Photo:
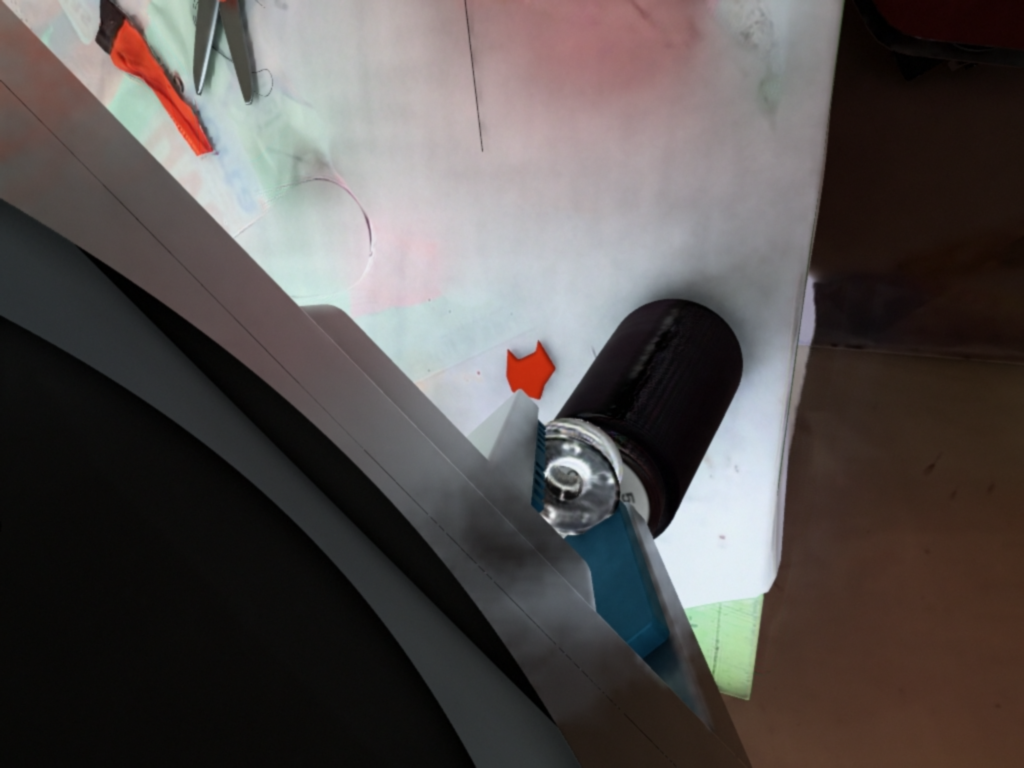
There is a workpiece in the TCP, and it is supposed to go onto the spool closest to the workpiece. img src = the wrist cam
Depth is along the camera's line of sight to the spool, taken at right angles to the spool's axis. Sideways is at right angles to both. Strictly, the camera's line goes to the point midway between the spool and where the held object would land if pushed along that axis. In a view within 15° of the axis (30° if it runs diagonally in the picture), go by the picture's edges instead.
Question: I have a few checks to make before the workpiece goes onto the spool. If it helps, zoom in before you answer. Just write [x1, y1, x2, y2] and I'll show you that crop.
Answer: [250, 100, 750, 600]
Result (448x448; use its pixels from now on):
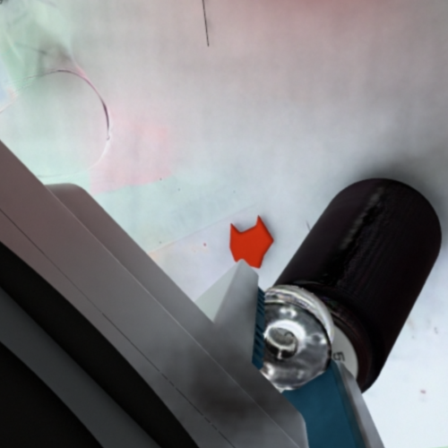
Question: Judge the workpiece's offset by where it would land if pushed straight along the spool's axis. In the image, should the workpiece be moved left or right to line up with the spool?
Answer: Right
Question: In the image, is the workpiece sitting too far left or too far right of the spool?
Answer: Left
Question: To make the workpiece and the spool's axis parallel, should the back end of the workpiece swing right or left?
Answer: left
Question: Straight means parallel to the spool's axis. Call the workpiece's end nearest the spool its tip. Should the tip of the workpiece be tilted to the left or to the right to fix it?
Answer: The tip should be tilted to the right.
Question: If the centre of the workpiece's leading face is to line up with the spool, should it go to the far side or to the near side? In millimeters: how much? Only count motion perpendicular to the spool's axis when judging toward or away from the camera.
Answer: 13.8 mm to the far side
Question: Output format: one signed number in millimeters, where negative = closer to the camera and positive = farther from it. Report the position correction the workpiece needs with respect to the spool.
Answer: 13.8
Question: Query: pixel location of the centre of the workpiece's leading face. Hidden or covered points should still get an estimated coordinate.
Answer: [288, 325]
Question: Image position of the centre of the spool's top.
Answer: [305, 359]
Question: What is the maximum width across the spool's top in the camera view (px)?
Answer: 124
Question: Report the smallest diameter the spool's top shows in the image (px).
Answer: 99
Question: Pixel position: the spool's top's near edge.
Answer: [335, 315]
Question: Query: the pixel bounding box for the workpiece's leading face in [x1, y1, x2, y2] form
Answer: [245, 284, 334, 363]
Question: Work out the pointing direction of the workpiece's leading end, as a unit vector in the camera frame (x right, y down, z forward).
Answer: [0.28, -0.38, 0.88]
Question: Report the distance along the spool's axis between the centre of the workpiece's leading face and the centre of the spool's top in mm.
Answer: 12.3 mm
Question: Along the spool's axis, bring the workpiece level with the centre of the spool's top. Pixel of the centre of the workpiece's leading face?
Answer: [304, 303]
